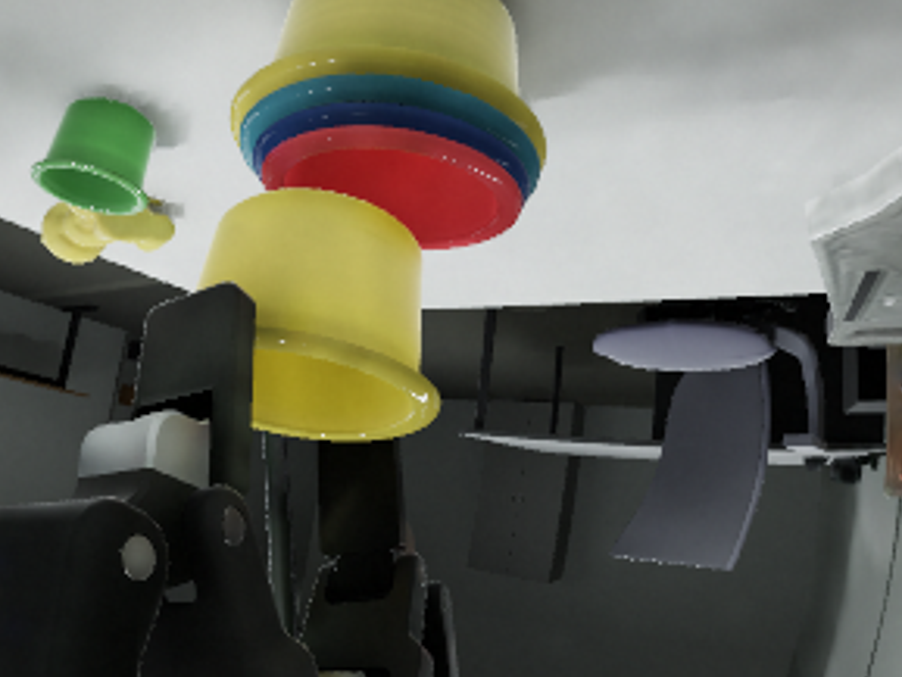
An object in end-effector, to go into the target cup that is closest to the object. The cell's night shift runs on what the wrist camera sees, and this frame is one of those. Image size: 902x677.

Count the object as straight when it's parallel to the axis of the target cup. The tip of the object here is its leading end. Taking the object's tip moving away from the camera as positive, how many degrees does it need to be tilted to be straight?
-14.0°

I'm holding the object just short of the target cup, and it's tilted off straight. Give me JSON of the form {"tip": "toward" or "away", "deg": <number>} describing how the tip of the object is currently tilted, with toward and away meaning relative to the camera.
{"tip": "away", "deg": 14.0}

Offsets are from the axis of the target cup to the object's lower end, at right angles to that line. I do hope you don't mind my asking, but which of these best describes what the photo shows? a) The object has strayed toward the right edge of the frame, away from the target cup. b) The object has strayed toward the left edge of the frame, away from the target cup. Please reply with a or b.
b

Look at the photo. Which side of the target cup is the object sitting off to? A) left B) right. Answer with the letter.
A

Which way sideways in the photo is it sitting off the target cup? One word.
left
